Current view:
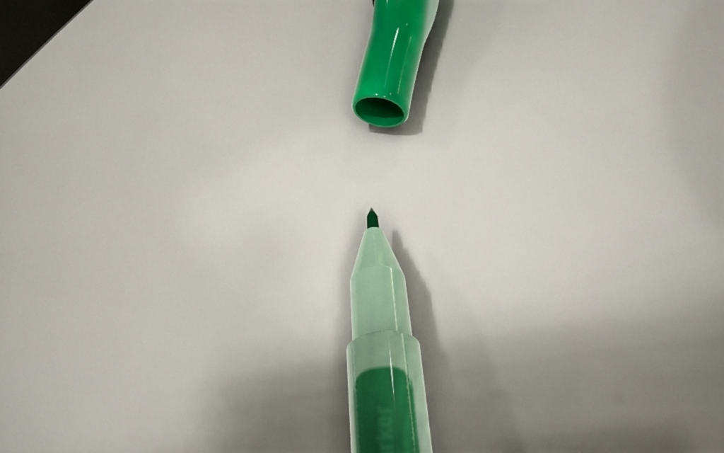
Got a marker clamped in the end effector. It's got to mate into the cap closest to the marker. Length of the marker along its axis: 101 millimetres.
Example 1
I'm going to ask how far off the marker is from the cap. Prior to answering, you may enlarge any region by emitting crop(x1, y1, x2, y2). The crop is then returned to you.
crop(280, 0, 670, 390)
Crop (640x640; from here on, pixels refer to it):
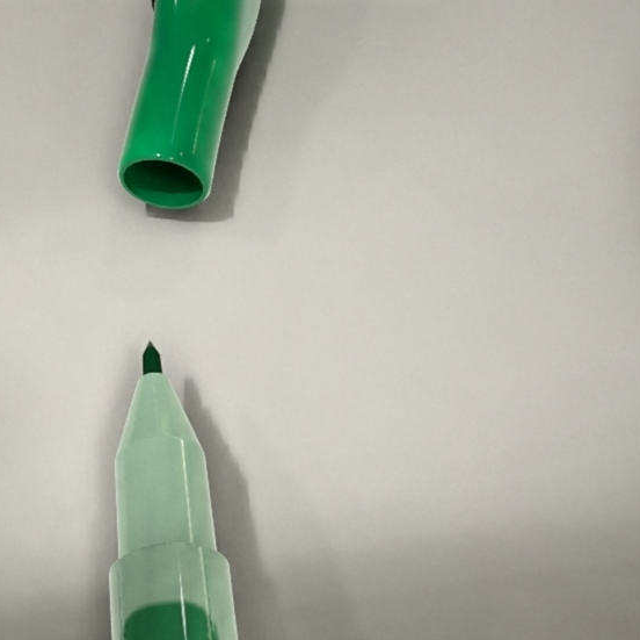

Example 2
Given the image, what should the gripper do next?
Tilt the marker's rear end 13.0° left and 14.8° away from the camera, pivoting on its leading end. Move the marker 2.1 mm left and 4.7 mm away from the camera. Then slide it straight in.
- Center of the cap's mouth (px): (163, 183)
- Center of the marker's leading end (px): (149, 340)
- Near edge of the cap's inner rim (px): (167, 161)
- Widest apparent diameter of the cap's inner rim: 81 px
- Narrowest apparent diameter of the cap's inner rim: 44 px
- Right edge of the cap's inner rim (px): (203, 192)
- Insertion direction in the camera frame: [0.19, -0.90, 0.38]
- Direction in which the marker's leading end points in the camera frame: [-0.06, -0.81, 0.59]
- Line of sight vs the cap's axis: 57.7°
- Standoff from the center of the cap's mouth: 20.9 mm
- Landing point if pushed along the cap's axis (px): (186, 164)
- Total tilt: 19.6°
